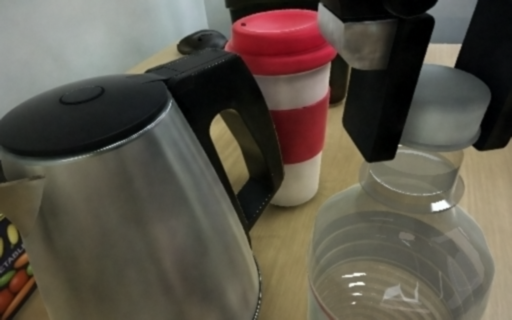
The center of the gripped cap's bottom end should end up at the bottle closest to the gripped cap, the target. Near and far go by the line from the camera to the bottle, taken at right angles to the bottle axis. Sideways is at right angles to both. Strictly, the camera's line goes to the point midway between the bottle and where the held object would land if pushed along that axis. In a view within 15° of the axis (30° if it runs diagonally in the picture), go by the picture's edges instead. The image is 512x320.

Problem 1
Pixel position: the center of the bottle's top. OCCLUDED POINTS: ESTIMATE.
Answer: [411, 168]

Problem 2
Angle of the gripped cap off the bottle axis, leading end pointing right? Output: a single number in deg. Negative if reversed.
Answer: -5

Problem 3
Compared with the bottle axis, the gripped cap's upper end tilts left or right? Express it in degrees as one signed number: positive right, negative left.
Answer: 5

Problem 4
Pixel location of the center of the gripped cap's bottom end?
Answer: [421, 121]

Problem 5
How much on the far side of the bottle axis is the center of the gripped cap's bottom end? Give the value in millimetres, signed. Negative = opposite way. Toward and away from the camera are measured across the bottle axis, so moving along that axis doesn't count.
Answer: 2.2

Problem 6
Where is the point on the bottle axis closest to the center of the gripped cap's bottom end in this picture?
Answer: [420, 125]

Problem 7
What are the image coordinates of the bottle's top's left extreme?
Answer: [368, 159]

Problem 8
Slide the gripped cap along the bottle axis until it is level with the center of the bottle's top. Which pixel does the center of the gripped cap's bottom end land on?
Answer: [411, 163]

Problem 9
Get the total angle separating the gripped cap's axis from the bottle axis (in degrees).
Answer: 5°
